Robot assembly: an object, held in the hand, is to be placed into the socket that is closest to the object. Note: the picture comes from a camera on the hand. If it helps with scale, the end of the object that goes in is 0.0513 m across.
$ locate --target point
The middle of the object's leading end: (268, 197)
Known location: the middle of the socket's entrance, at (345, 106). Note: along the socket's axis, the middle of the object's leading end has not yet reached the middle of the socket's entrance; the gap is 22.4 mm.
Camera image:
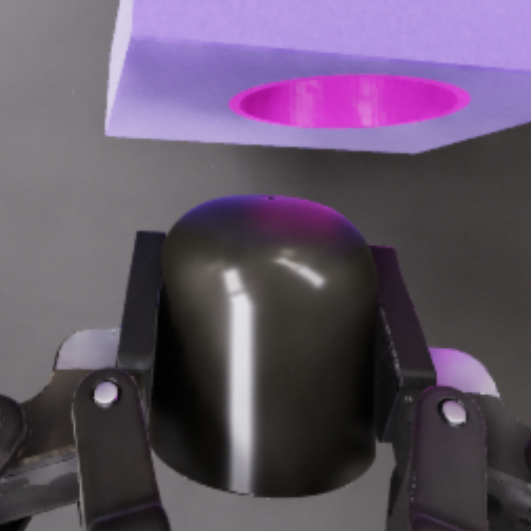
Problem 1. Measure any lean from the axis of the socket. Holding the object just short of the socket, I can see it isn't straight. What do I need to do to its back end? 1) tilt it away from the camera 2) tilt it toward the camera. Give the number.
2
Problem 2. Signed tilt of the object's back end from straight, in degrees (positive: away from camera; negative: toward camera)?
+10.7°
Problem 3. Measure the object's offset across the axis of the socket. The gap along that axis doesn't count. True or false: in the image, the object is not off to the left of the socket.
False
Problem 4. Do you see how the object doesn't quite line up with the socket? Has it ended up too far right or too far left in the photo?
It's ended up too far left.
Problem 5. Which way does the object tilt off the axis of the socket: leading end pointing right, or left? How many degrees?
Right, 3.0 degrees
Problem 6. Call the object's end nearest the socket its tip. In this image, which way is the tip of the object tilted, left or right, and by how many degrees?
Right, 3.0 degrees
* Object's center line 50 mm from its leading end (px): (260, 417)
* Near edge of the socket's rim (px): (352, 78)
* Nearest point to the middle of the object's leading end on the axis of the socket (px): (348, 198)
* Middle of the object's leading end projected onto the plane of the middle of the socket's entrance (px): (268, 105)
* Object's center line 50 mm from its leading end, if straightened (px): (268, 433)
